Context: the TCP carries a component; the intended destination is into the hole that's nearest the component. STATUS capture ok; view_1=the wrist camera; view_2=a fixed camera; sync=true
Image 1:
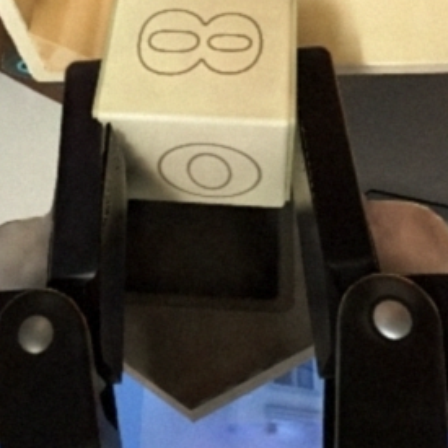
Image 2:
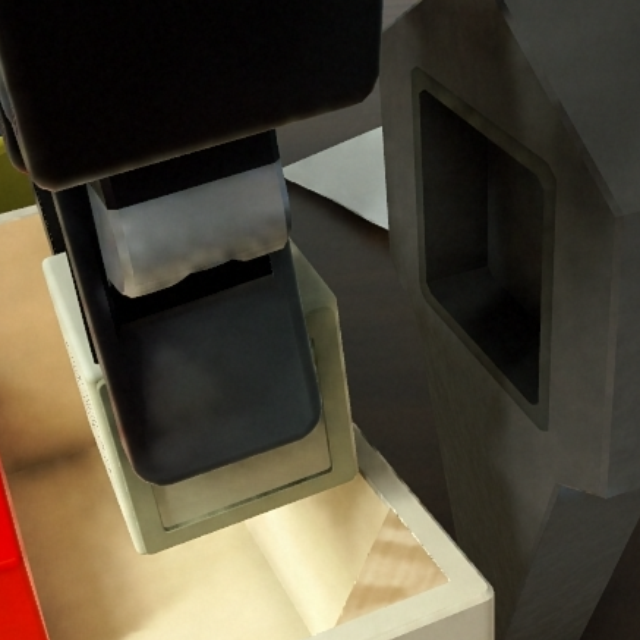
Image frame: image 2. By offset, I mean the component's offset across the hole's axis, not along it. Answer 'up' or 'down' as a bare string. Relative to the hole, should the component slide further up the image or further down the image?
up
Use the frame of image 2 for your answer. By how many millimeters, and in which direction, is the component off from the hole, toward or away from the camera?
6.1 mm away from the camera
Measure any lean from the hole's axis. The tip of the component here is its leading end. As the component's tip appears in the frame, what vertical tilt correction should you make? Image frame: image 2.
Tip tilted down
